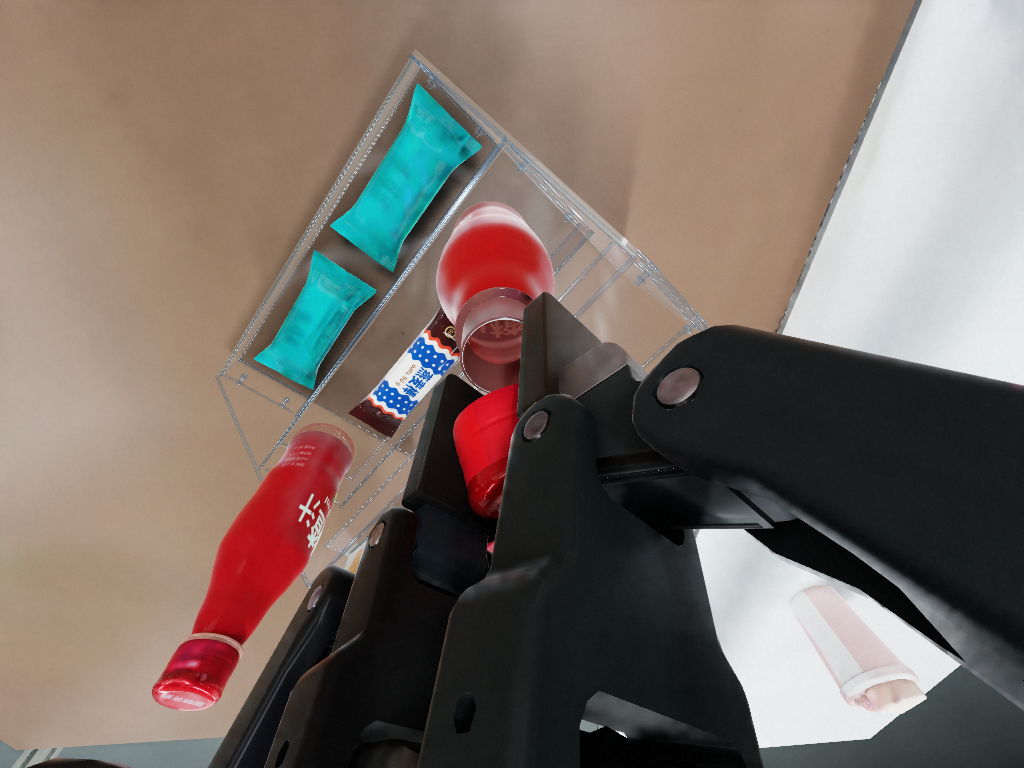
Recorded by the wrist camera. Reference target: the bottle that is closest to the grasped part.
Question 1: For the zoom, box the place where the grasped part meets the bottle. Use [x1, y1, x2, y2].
[380, 240, 670, 530]
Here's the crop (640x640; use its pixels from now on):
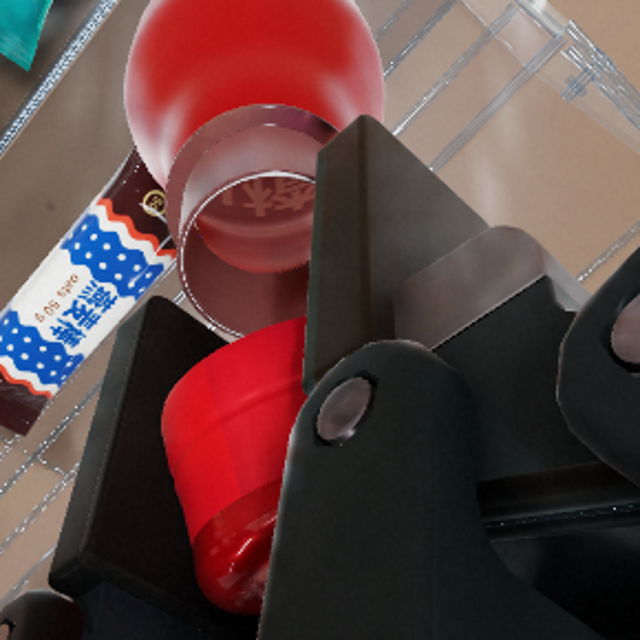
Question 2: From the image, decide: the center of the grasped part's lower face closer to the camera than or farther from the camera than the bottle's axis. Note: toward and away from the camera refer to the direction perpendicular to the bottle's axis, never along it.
Farther
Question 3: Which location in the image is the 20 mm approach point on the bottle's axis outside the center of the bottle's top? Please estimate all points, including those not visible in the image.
(284, 348)
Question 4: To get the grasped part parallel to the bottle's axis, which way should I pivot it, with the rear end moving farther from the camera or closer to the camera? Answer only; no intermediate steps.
Closer
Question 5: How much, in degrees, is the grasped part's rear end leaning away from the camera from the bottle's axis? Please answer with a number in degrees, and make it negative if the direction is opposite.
+29
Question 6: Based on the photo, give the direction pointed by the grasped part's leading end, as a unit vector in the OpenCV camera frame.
[-0.28, -0.82, 0.50]
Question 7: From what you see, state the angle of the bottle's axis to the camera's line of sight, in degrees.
26°
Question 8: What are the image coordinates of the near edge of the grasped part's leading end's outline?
(301, 314)
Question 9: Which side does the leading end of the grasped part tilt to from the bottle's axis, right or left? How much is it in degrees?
Left, 10°
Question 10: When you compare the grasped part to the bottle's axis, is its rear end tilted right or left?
Right
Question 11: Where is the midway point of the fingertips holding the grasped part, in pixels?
(295, 281)
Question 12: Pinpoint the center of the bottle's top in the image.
(273, 262)
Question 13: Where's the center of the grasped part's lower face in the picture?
(294, 388)
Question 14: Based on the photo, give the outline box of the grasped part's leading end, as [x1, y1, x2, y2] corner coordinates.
[158, 308, 424, 452]
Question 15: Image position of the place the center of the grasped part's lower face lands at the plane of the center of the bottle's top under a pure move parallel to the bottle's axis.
(282, 290)
